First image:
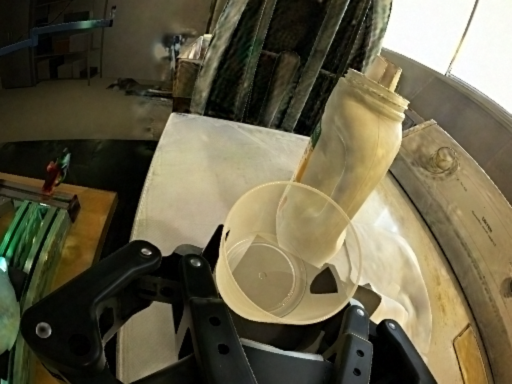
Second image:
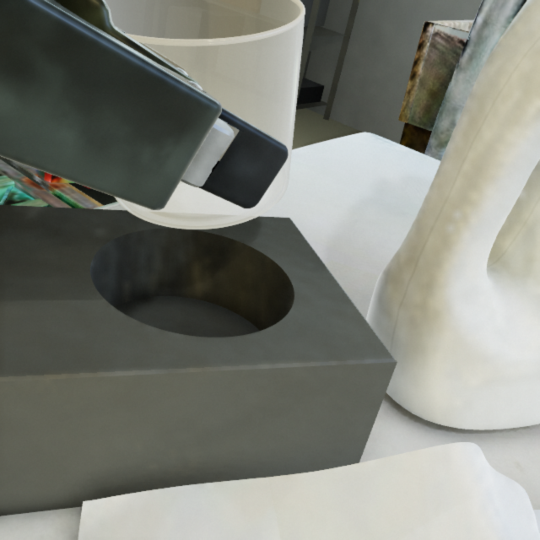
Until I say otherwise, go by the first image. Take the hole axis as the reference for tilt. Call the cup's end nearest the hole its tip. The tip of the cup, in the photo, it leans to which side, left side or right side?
right

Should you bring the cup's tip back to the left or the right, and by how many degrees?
The left, 1.8°

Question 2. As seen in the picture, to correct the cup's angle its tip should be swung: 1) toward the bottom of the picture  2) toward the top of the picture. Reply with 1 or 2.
1

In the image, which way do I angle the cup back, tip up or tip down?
Tip down

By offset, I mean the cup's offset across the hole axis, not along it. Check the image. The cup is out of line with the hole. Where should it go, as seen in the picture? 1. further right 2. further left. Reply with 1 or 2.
1

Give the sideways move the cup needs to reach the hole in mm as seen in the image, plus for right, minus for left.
+22.5 mm

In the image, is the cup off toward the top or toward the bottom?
Top

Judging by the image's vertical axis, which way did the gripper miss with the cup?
Up
